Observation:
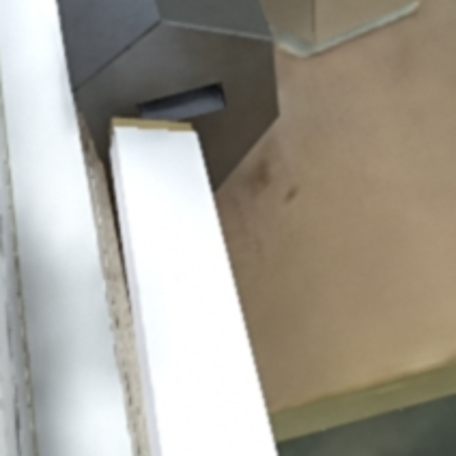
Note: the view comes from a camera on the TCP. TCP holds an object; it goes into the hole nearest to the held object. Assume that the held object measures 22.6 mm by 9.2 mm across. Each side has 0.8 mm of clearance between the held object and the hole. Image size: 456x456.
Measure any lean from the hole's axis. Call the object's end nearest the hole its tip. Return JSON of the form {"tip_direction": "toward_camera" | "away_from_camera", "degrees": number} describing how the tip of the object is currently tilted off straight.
{"tip_direction": "away_from_camera", "degrees": 9}
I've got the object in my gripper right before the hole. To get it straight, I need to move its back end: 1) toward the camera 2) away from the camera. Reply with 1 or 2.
2
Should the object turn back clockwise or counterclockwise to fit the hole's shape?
counterclockwise
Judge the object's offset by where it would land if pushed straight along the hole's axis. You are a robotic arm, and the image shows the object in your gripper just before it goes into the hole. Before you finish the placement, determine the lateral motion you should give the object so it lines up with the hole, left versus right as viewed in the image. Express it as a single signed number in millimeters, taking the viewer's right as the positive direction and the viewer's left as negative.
+10 mm
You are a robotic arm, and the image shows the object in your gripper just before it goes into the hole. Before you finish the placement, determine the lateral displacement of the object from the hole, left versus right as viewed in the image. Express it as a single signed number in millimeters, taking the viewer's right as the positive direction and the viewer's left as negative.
-10 mm
